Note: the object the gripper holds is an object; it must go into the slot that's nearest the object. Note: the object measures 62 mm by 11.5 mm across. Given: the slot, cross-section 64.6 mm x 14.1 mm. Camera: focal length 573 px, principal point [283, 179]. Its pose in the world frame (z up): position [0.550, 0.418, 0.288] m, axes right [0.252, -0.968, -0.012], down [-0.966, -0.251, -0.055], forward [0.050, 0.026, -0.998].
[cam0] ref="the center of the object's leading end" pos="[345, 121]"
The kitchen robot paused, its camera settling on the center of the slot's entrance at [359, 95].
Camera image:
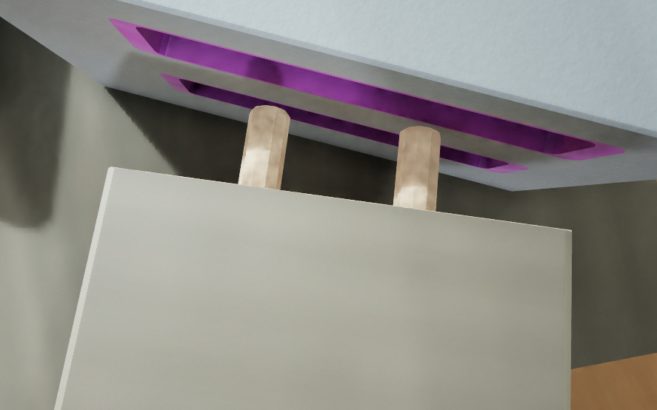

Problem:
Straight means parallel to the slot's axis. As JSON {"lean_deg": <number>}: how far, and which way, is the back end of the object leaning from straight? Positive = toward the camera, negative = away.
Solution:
{"lean_deg": 11}
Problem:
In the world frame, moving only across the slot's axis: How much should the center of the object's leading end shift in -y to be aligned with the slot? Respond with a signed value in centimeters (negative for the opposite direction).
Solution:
0.1
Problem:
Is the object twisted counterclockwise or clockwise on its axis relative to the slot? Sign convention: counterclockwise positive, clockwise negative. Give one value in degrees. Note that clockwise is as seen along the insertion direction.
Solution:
1
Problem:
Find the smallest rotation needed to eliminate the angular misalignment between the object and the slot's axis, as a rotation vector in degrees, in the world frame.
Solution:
[0, -12, -7]
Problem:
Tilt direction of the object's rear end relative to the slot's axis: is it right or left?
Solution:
right
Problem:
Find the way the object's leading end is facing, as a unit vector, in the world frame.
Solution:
[0.97, 0.12, -0.20]
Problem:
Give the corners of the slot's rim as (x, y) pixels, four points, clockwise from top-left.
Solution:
[132, 25], [602, 145], [553, 155], [157, 53]
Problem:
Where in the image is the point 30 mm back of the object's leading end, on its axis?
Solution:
[320, 332]
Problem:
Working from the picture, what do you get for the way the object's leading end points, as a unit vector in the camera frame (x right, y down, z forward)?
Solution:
[0.14, -0.96, 0.25]
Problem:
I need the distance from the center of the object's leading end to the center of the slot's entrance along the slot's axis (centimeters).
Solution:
0.4 cm
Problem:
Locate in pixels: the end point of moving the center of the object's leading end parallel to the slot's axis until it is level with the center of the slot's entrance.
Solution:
[352, 93]
